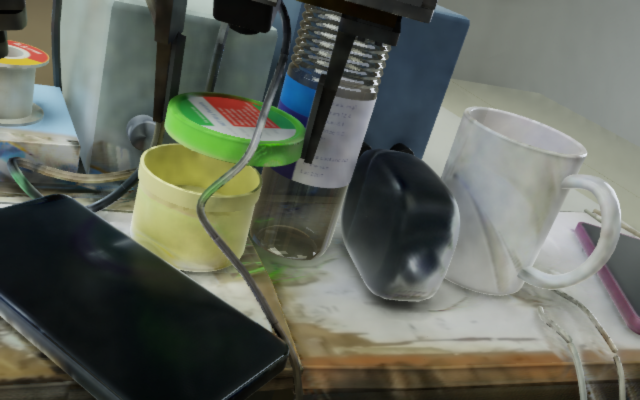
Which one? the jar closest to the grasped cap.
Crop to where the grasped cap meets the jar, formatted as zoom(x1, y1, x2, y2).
zoom(120, 50, 410, 340)
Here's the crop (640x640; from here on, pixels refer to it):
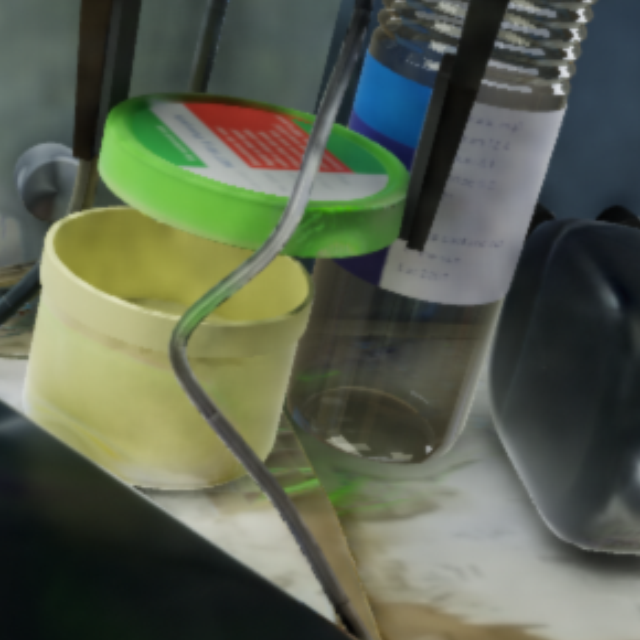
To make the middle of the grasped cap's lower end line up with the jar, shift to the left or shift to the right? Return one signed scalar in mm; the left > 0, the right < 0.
13
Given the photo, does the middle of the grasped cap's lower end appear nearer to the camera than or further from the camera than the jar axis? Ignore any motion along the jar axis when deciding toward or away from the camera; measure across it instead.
Nearer
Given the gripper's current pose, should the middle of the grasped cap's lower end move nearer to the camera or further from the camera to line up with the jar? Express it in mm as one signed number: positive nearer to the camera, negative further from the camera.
-5
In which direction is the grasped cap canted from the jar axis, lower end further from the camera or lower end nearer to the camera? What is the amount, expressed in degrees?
0°
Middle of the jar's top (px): [183, 261]
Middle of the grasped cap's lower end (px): [253, 193]
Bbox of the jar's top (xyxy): [47, 205, 315, 324]
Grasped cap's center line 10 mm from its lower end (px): [261, 153]
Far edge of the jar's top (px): [196, 214]
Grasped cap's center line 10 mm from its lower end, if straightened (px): [262, 153]
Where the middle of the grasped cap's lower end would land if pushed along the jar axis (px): [233, 280]
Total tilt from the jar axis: 1°
